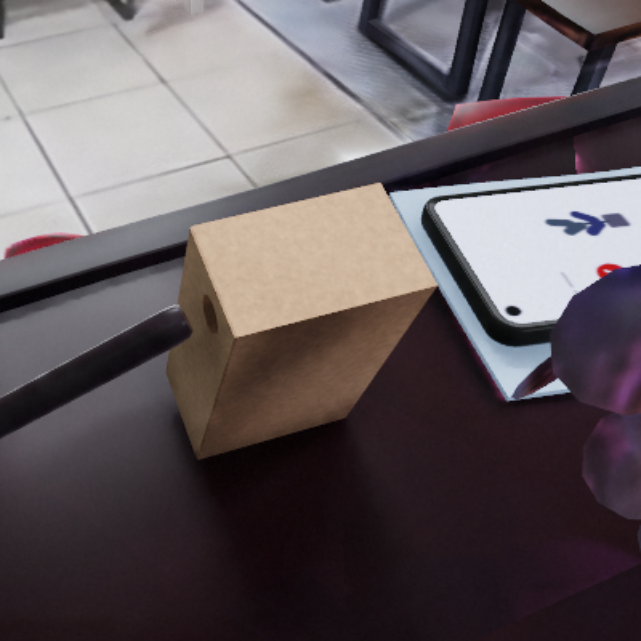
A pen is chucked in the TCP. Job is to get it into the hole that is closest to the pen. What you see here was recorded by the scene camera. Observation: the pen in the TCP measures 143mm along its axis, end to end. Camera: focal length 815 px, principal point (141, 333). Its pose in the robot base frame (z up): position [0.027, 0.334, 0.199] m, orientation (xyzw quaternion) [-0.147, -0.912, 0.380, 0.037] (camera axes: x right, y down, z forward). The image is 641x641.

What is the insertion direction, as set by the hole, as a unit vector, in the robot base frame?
[-1.00, 0.00, 0.00]

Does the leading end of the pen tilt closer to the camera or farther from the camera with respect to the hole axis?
Closer

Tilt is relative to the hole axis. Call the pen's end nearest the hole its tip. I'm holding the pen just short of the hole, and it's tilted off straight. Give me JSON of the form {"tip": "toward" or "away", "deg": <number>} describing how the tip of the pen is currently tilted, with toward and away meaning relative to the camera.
{"tip": "toward", "deg": 20}

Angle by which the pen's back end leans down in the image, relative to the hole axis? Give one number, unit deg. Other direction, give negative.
14

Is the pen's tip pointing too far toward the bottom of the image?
No

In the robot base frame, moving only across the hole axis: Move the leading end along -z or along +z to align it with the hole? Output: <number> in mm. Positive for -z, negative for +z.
1

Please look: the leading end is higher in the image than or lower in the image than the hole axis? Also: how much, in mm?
0 mm

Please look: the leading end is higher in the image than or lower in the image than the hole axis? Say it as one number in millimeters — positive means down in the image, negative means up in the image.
0

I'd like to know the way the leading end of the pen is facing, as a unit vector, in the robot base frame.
[-0.91, 0.06, 0.40]
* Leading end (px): (186, 319)
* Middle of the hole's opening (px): (210, 315)
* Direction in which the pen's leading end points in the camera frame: [0.87, -0.46, -0.16]
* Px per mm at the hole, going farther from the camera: 1.1

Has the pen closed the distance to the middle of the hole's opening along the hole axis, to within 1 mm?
No
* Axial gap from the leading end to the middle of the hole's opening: 6 mm
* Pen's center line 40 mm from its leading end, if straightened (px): (15, 362)
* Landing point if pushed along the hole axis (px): (210, 313)
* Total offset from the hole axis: 1 mm
